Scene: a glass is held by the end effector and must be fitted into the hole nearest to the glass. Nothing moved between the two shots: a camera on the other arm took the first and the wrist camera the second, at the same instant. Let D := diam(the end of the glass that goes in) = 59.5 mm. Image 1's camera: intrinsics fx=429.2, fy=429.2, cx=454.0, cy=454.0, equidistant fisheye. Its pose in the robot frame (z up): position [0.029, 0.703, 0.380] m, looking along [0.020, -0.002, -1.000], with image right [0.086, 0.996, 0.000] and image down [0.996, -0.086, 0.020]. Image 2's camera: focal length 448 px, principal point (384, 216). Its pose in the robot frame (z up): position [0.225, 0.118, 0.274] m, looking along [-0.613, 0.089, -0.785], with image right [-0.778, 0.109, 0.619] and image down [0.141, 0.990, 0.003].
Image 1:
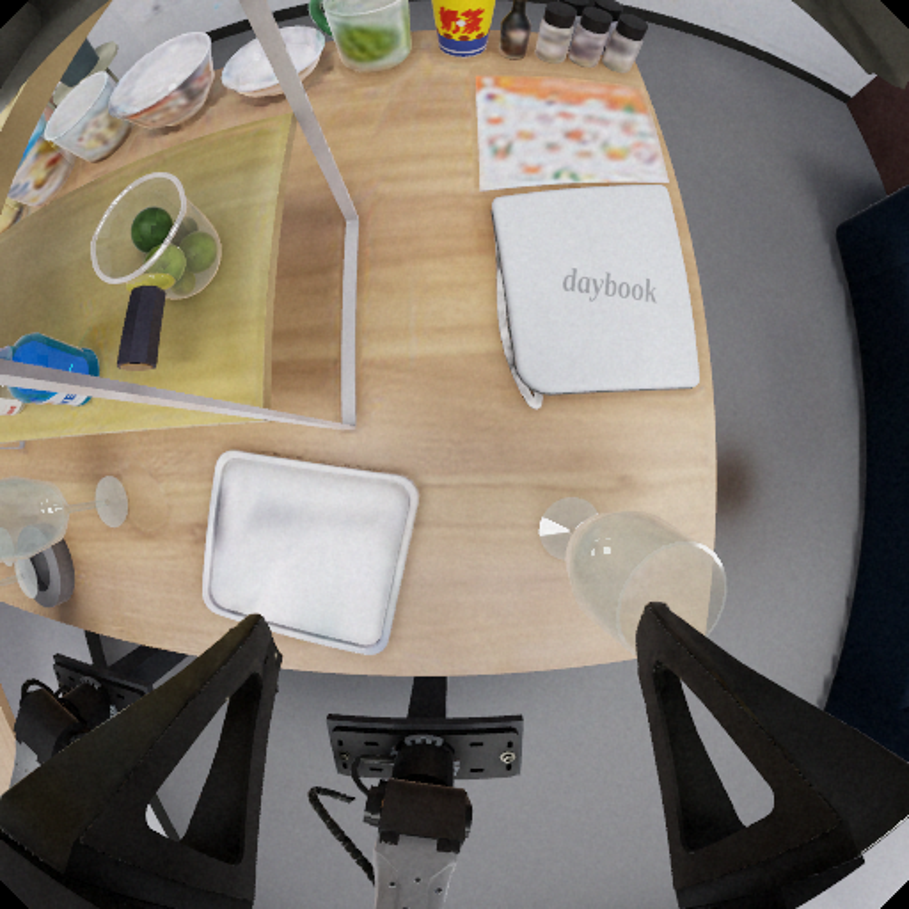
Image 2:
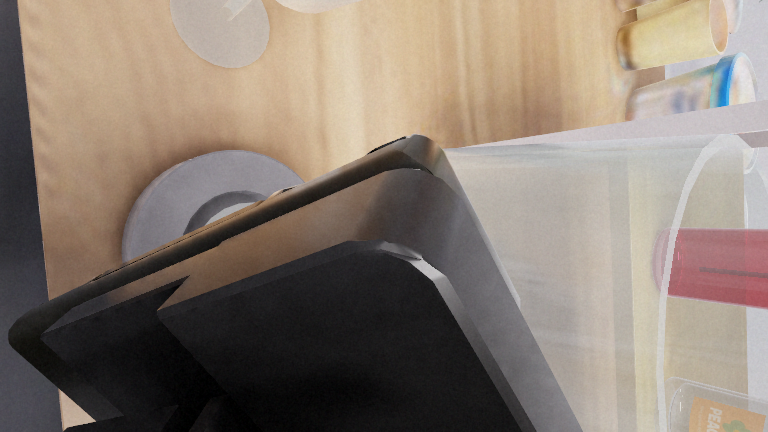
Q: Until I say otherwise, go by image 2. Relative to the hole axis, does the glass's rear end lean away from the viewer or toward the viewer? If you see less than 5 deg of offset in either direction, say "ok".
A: ok
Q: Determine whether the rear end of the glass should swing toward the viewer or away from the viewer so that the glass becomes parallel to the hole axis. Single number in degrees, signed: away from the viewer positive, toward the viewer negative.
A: 1
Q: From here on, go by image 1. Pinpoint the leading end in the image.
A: (25, 575)
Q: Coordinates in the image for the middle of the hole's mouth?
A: (36, 567)
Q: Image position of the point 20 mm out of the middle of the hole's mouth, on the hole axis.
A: (26, 570)
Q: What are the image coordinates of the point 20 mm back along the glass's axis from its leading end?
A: (14, 578)
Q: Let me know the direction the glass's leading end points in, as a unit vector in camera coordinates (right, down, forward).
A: [0.02, -0.02, 1.00]
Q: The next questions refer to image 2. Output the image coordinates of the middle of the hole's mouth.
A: (243, 249)
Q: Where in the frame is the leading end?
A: (252, 261)
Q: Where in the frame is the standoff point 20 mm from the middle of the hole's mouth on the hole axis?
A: (257, 251)
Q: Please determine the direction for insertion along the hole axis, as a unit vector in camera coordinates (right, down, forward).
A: [-0.62, 0.00, 0.79]
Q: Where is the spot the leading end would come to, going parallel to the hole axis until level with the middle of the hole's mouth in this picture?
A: (235, 257)
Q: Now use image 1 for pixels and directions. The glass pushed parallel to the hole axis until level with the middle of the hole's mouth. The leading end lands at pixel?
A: (38, 571)
